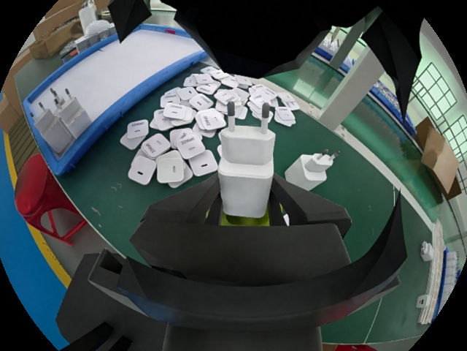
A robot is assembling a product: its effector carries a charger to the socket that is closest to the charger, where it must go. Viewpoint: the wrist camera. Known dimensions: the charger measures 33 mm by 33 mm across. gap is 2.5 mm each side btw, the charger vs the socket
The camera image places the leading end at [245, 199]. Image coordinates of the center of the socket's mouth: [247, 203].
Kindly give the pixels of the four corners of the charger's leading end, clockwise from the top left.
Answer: [228, 182], [266, 186], [264, 219], [221, 214]
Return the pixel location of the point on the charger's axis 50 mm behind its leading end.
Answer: [247, 149]
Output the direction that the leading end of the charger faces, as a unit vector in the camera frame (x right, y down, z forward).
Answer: [0.03, 0.71, 0.71]
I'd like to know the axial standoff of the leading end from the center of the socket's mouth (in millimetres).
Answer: 11.9 mm
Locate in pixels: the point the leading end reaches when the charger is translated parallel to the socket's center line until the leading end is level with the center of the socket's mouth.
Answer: [241, 203]
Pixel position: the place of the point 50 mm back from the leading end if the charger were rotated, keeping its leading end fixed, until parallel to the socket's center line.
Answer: [268, 173]
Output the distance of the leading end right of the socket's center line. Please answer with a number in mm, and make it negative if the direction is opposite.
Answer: -5.2
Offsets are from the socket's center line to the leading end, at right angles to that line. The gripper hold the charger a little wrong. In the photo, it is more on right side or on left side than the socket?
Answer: Left side
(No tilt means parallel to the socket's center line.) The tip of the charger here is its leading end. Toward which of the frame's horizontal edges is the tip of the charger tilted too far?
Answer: Toward the bottom edge
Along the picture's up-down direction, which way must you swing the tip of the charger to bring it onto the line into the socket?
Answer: Upward
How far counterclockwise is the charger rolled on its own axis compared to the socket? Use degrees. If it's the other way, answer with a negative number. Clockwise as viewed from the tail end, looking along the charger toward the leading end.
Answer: -9
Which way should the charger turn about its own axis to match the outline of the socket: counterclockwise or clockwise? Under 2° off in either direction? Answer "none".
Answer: counterclockwise
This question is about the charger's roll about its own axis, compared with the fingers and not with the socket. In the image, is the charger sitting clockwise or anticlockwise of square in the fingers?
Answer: clockwise
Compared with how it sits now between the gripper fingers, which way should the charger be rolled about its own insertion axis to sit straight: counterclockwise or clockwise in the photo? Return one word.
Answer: counterclockwise
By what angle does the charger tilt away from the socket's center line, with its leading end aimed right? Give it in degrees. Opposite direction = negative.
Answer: 12
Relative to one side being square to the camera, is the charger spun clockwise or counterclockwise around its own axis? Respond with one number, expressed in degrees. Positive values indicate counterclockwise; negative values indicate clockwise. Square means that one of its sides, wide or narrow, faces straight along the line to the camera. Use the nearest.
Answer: -4
